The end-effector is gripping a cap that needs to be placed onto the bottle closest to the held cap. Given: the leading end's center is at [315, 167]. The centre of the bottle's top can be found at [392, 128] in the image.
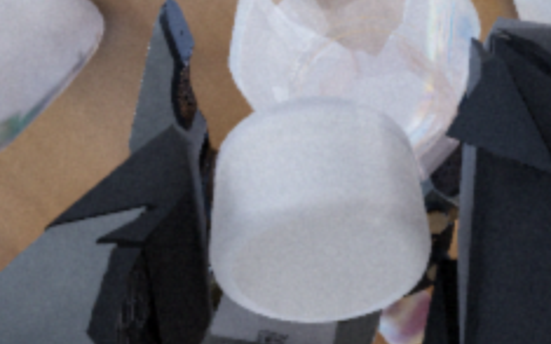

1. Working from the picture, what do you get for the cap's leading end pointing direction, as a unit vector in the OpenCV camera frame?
[-0.05, -0.61, 0.79]

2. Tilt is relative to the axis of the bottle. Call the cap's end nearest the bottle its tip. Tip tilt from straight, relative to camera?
17° toward the camera.

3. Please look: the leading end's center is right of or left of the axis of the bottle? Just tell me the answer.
Left

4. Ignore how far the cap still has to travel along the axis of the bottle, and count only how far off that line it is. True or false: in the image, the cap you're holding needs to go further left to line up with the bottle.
False

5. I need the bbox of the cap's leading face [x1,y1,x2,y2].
[216, 94, 413, 227]

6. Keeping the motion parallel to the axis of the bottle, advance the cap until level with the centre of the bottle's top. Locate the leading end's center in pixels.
[313, 134]

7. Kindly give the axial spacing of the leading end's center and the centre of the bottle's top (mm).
11 mm
